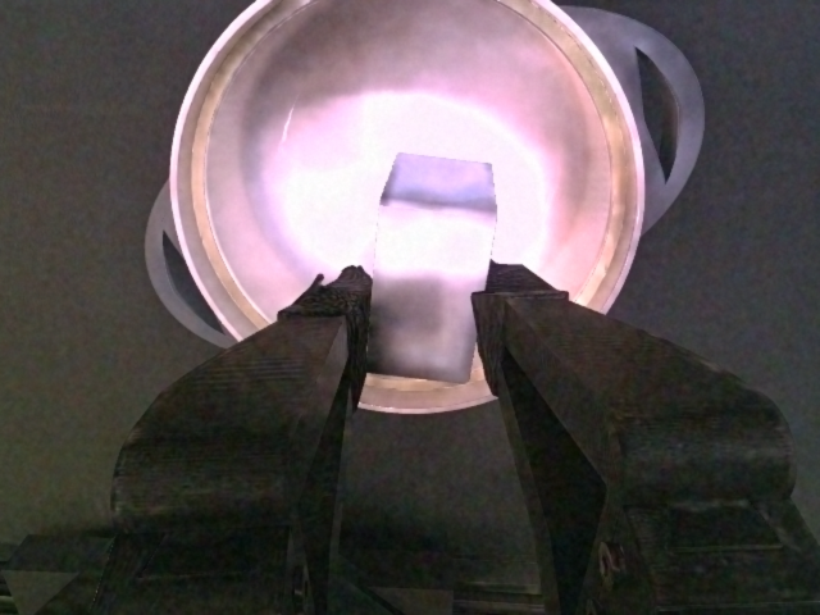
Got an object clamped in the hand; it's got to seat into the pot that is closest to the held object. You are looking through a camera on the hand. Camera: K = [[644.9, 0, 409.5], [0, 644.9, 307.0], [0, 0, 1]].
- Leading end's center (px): (435, 233)
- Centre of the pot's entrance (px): (403, 220)
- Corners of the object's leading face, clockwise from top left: (398, 150), (491, 161), (468, 307), (385, 296)
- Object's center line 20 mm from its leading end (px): (431, 266)
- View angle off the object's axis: 21.5°
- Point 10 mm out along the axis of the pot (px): (400, 234)
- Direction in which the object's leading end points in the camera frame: [0.08, -0.47, 0.88]
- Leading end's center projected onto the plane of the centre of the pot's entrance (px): (435, 228)
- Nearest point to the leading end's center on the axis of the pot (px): (402, 224)
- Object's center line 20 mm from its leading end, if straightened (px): (433, 265)
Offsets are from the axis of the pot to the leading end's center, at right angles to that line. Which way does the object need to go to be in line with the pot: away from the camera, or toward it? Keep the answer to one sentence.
It needs to go toward the camera.
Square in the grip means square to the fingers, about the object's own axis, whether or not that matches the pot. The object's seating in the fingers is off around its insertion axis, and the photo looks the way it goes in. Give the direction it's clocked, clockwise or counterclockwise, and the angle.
clockwise, 6.9°
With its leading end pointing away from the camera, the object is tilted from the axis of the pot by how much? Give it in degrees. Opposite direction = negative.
-1.2
